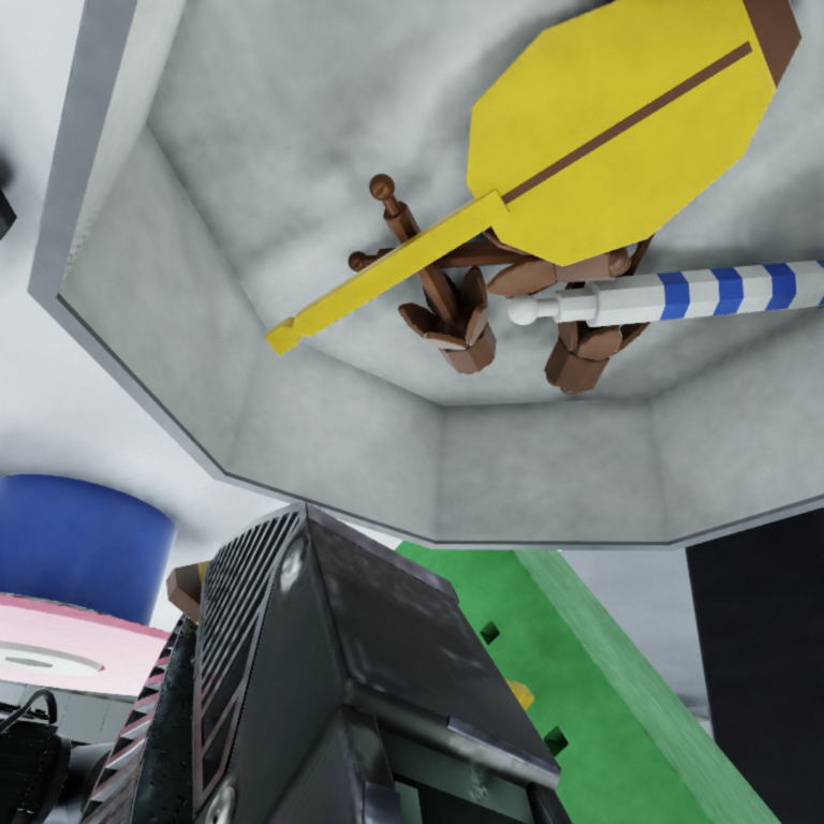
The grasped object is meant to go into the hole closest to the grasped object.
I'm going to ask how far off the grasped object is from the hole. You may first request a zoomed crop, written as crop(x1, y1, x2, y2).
crop(450, 640, 630, 820)
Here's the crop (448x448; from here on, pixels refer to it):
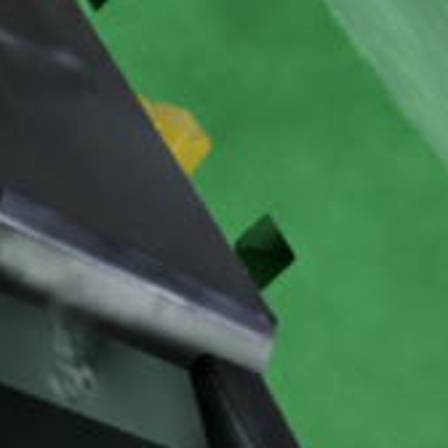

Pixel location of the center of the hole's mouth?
[263, 251]

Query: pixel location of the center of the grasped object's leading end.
[187, 145]

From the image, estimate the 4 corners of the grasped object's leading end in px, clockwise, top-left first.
[188, 109], [214, 144], [187, 182], [161, 147]

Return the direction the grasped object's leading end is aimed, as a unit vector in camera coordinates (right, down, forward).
[0.73, 0.44, 0.52]

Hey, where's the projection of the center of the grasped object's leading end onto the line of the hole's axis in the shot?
[186, 231]

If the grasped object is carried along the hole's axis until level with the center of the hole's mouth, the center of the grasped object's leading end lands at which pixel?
[262, 170]

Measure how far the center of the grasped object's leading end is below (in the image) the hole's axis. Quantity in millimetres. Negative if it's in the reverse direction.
-7.8

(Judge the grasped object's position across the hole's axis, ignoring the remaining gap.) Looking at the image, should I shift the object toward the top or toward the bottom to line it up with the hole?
Shift it toward the bottom of the image.

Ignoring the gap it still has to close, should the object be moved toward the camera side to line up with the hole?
Yes

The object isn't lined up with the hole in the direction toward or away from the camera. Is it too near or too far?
Too far
